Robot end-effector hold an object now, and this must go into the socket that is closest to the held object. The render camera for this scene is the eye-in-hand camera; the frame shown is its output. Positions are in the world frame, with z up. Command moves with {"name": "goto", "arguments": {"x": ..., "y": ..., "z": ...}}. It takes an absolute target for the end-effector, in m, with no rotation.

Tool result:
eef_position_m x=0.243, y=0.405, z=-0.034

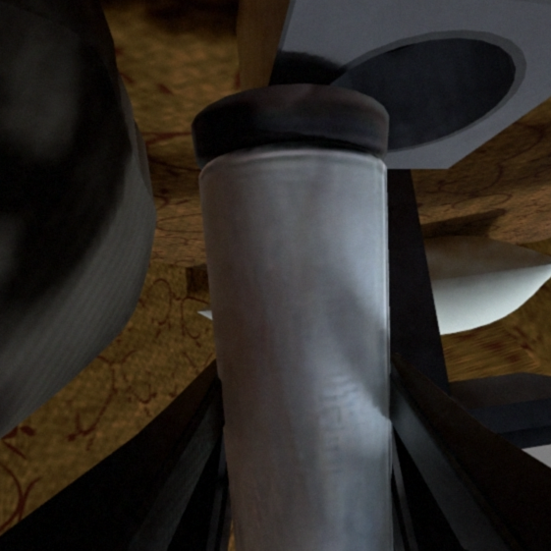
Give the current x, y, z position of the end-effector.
x=0.243, y=0.405, z=-0.034

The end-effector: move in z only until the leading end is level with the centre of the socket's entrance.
{"name": "goto", "arguments": {"x": 0.243, "y": 0.405, "z": -0.039}}

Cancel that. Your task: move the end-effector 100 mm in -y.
{"name": "goto", "arguments": {"x": 0.243, "y": 0.305, "z": -0.034}}
